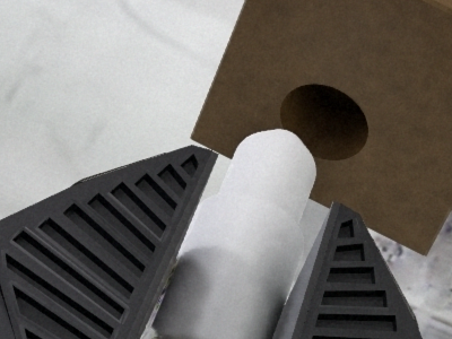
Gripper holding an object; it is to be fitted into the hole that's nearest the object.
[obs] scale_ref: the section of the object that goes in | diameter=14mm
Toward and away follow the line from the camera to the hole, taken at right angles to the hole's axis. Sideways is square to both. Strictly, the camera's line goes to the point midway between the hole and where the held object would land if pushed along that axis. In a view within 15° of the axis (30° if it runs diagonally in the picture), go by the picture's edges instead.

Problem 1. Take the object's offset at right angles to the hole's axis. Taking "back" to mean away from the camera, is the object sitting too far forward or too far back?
too far forward
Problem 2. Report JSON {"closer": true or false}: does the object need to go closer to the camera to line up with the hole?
{"closer": false}
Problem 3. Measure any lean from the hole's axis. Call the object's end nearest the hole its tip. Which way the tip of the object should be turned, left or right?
It should be turned to the right.
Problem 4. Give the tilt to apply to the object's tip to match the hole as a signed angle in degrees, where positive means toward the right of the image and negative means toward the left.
+6°
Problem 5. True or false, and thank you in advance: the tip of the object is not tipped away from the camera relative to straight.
True
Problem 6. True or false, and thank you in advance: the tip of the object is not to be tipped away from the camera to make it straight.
False
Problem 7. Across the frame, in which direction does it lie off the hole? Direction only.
left
